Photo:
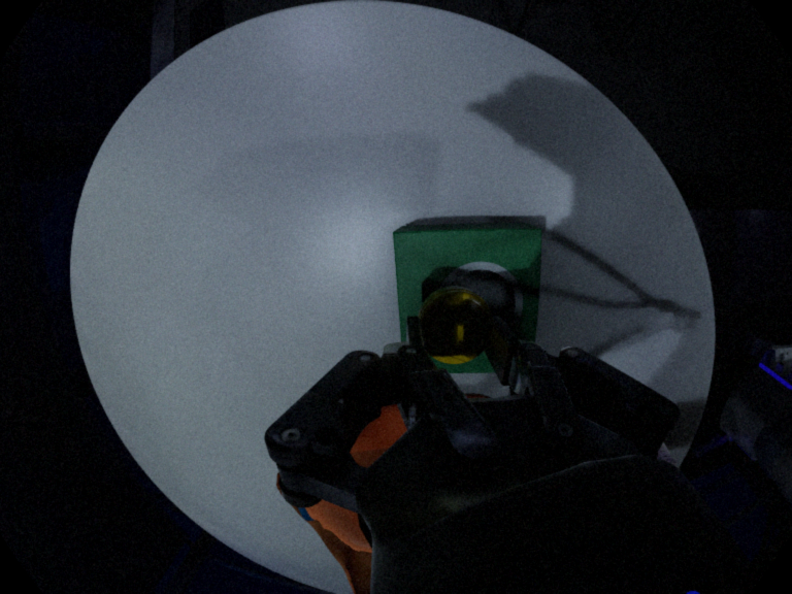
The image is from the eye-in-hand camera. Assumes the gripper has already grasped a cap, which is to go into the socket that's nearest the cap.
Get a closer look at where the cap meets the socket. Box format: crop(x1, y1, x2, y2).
crop(350, 200, 540, 390)
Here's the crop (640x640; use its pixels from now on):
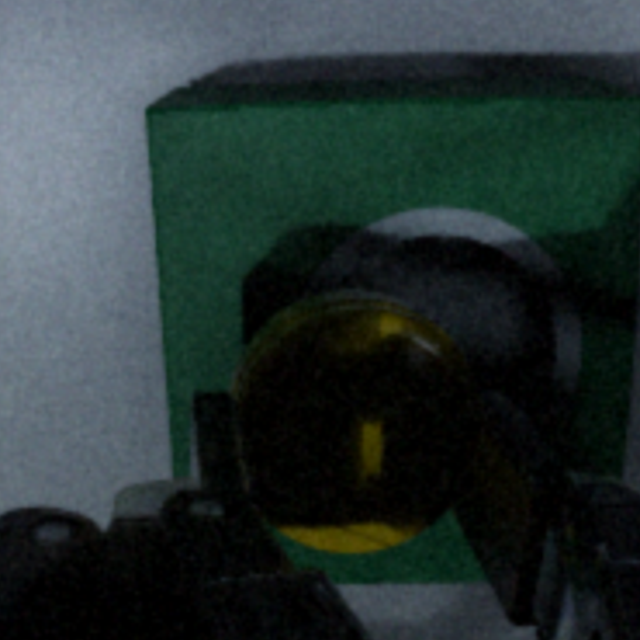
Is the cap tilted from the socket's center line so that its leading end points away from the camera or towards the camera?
Away
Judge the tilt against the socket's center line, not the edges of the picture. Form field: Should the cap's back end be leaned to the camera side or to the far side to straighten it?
The back end should be leaned 4° to the far side.
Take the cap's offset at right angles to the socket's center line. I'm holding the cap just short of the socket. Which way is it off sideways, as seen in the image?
Left.
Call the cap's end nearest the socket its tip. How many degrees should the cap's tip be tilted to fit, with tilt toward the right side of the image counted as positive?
9°
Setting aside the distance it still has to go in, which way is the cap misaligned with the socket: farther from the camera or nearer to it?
Farther
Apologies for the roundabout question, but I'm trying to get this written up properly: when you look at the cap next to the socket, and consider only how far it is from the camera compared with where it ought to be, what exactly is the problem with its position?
It's too far from the camera
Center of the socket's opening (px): (437, 354)
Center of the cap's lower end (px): (346, 408)
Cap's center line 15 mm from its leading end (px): (360, 438)
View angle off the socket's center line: 21°
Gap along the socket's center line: 7.7 mm
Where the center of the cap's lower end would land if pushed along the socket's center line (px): (347, 390)
